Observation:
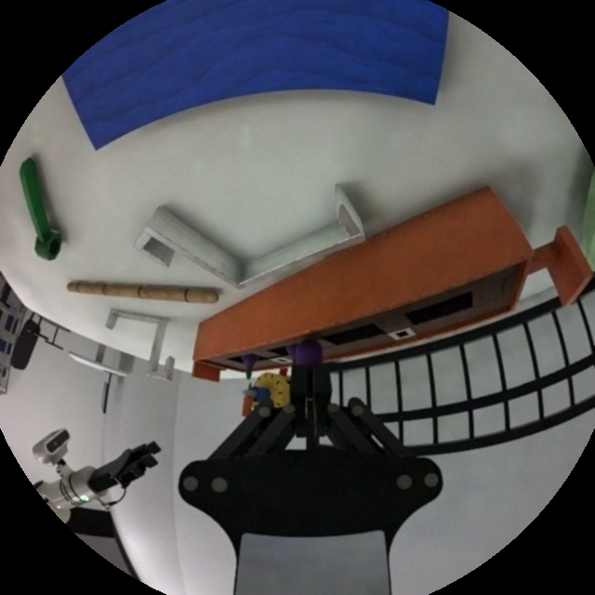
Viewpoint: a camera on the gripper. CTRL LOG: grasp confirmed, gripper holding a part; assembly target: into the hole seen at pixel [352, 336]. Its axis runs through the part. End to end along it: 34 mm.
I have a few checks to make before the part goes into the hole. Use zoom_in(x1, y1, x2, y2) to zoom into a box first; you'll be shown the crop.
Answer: zoom_in(200, 250, 450, 500)
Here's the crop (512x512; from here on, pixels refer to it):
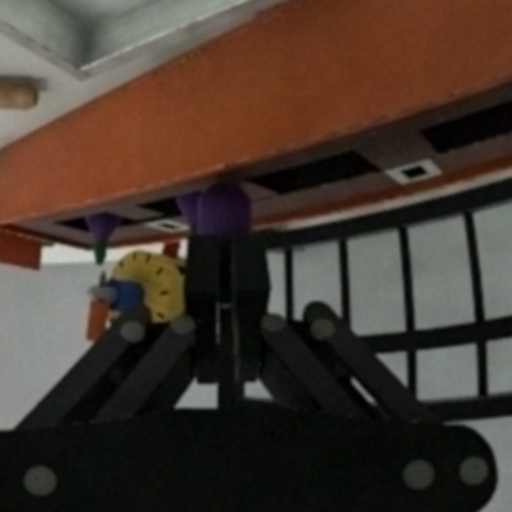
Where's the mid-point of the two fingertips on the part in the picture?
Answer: x=225, y=252
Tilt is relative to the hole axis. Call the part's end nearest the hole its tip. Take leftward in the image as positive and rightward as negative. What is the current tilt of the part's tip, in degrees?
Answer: 2°
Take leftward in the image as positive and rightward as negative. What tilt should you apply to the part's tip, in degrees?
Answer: -2°
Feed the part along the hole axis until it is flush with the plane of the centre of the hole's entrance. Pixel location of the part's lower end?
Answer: x=224, y=179
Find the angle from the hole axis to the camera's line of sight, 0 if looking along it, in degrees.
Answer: 71°
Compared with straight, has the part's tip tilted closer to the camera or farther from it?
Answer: Farther from the camera.
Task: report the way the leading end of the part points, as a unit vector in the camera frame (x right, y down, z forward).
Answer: [0.02, -0.76, 0.65]
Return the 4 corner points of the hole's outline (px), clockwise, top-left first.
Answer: x=237, y=180, x=353, y=149, x=383, y=171, x=278, y=196
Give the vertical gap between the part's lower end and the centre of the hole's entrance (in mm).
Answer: 3.5 mm
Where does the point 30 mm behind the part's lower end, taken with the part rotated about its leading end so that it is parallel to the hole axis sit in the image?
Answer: x=223, y=295
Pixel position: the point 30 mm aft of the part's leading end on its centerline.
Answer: x=225, y=291
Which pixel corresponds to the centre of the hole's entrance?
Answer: x=311, y=176
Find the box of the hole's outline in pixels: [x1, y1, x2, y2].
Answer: [237, 149, 383, 196]
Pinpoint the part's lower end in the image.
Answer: x=224, y=191
